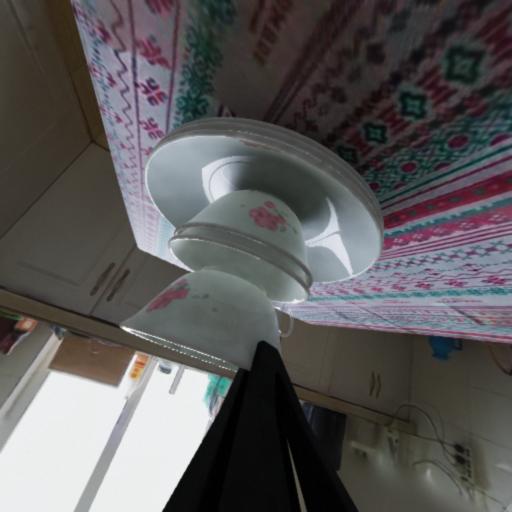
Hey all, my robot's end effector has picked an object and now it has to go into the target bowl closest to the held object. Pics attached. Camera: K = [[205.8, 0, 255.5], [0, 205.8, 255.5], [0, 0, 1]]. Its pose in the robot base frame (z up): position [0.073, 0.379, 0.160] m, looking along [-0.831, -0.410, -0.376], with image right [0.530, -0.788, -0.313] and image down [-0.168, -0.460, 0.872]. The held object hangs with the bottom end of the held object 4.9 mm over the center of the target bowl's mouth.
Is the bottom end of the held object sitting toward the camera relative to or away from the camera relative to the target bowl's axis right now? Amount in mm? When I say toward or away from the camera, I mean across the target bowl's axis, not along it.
Hard to tell from this view: probably between 1.0 mm toward and 12.0 mm away. A closer look or another angle would help.
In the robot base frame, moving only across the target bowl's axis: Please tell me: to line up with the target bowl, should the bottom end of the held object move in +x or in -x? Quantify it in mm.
+x, 7.3 mm
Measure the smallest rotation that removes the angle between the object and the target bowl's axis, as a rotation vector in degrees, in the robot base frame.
[4, -8, 0]
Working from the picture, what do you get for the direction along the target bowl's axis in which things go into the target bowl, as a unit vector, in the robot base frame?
[0.00, 0.00, -1.00]
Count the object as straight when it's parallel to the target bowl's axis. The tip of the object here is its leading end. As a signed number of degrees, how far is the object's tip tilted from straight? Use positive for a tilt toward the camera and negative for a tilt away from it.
-9°
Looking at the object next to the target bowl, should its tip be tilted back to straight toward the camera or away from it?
Its tip should be tilted back toward the camera.
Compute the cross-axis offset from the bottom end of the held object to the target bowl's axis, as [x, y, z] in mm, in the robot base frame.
[7.3, 2.5, 0.0]
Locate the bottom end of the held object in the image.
(233,284)
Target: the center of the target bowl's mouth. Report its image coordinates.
(236,276)
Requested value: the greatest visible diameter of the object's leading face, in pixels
70 px
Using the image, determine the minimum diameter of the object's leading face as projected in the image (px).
26 px
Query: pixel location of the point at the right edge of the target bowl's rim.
(299,300)
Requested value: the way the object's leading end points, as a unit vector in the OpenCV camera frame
[0.29, -0.81, 0.51]
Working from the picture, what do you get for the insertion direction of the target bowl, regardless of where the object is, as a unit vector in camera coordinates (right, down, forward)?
[0.31, -0.87, 0.38]
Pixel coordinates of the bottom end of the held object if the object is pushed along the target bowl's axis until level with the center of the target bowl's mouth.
(235,278)
